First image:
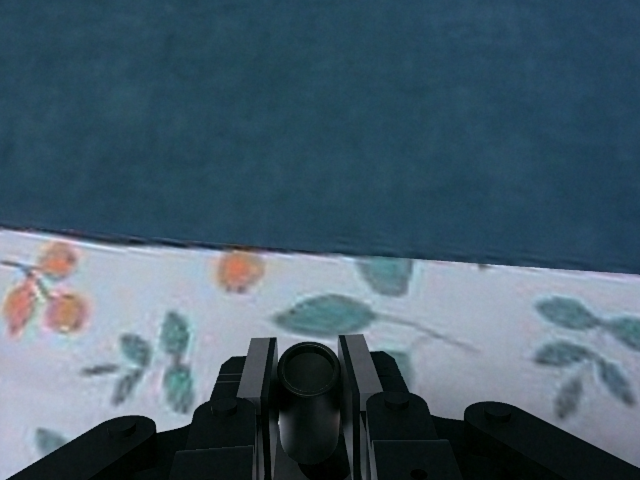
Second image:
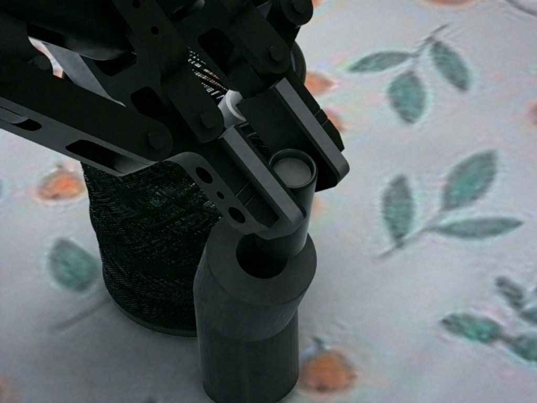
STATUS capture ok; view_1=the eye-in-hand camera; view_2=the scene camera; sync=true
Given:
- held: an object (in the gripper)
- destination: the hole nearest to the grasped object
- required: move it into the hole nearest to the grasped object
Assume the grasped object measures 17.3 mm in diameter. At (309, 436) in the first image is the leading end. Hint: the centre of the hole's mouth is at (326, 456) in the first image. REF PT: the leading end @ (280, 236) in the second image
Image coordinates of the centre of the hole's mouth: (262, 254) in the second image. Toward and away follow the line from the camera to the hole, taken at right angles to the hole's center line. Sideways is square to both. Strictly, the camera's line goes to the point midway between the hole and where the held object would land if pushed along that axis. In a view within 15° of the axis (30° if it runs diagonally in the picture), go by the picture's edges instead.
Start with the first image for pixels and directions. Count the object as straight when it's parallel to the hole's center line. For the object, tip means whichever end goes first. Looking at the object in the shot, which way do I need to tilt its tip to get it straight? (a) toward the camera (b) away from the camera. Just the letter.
a

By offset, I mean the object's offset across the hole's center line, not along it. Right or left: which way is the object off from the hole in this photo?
It's off to the left.

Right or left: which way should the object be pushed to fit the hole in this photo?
It should be pushed to the right.

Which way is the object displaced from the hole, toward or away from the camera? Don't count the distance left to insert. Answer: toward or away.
away

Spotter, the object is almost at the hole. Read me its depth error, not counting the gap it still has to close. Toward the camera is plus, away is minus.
-1 mm
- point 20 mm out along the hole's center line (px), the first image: (328, 417)
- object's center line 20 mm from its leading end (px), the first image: (309, 404)
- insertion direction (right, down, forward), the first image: [-0.02, 0.78, 0.62]
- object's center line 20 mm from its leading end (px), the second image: (286, 203)
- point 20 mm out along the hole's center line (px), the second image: (273, 227)
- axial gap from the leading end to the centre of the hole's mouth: 8 mm
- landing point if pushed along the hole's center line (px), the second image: (275, 247)
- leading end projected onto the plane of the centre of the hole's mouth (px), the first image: (309, 451)
